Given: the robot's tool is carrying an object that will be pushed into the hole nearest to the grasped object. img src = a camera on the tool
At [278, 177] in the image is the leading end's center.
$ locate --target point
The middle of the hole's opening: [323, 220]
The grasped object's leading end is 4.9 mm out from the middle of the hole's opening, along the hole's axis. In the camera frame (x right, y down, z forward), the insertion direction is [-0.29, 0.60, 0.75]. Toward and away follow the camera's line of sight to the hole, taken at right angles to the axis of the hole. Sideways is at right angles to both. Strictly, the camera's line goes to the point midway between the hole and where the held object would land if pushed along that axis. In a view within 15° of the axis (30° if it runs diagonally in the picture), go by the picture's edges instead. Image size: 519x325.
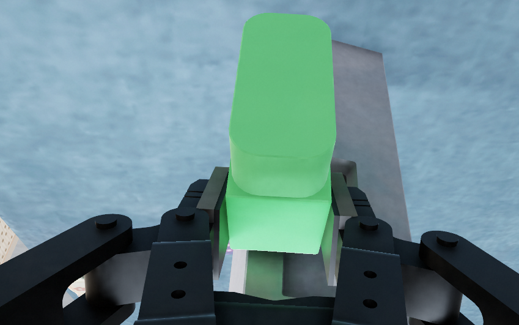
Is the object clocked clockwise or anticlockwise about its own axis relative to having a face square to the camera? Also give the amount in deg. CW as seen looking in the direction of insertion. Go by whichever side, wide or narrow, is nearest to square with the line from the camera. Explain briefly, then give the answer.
Across its leading end, its midline runs from [238, 174] to [317, 179]
Square to the camera, that would run from [238, 173] to [317, 180]
So it's rolled about 2° anticlockwise
So: anticlockwise, 2°
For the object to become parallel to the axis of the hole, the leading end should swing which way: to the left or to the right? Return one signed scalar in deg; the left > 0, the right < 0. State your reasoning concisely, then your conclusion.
Leading end at [278, 177]
50 mm back along its center line: [285, 88]
If it were straight, that would be at [324, 94]
The difference has a component of 34.1 px to the left
At about 3.2 px/mm, that's 34.1 / 3.2 = 10.7 mm
Its tail end leans asin(10.7 / 50) = 12° that way, so its leading end points to the right
So: +12
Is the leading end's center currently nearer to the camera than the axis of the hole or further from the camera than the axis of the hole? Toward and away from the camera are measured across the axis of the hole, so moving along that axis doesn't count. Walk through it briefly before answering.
Leading end at [278, 177], hole at [323, 220]
Gap along the axis ≈ 4.9 mm
Pushed straight in, it lands at [274, 183]
Its miss has a component of 1.7 px further from the camera
Scale that way ≈ 2.06 px/mm
Offset = 1.7 / 2.06 = 0.8 mm
So: further
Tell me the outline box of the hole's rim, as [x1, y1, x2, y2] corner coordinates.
[281, 147, 368, 308]
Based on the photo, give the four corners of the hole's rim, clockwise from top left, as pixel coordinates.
[287, 147], [356, 162], [368, 308], [281, 296]
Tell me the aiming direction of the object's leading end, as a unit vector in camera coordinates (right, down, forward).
[-0.05, 0.63, 0.77]
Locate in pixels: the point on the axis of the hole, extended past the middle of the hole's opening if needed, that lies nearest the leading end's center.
[328, 214]
